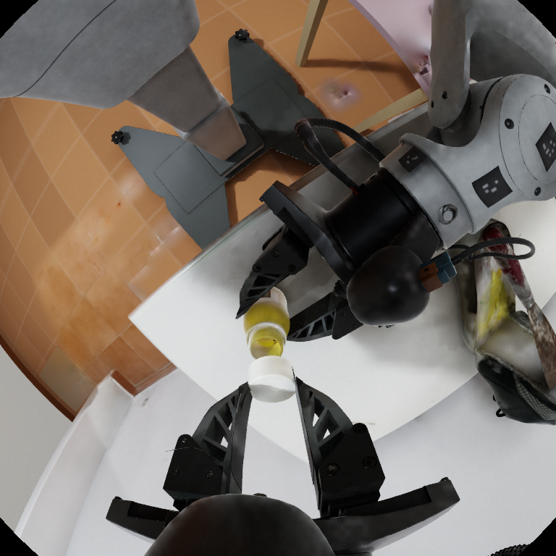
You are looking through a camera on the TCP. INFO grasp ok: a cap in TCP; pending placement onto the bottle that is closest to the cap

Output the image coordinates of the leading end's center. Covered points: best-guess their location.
[271, 371]

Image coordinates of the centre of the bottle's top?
[267, 351]

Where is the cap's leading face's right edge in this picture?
[294, 370]

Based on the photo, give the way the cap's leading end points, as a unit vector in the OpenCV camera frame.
[-0.04, -0.48, 0.88]

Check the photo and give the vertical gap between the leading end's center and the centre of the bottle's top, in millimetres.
23

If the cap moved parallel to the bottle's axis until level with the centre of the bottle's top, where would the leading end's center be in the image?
[271, 351]

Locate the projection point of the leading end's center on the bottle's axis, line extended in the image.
[267, 371]

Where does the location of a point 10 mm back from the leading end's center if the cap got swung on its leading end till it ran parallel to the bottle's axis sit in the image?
[272, 381]

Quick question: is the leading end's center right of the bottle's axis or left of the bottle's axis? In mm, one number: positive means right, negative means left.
+3

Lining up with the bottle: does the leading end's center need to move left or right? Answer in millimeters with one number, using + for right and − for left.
-3

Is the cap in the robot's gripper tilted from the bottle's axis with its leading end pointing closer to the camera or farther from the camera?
Closer

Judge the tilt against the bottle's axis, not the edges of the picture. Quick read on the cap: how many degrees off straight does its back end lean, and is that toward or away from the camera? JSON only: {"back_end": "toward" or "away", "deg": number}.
{"back_end": "away", "deg": 7.9}

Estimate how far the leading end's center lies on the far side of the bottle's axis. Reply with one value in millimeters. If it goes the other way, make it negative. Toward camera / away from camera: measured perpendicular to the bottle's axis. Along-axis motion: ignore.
0

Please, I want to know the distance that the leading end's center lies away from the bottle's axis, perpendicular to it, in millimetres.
3
